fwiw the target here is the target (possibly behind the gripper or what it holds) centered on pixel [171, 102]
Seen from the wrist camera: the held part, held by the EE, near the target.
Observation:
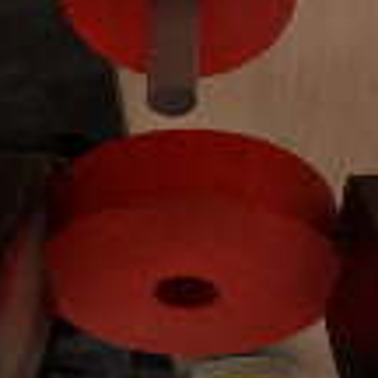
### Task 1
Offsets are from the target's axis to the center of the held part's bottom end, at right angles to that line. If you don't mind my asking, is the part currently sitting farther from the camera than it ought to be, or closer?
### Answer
farther
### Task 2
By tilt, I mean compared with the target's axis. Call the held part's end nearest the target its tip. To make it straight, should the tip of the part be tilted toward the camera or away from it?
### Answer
The tip should be tilted 5.3° toward the camera.
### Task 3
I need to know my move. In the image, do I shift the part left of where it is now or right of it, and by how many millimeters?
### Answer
Left of it, 3.0 mm
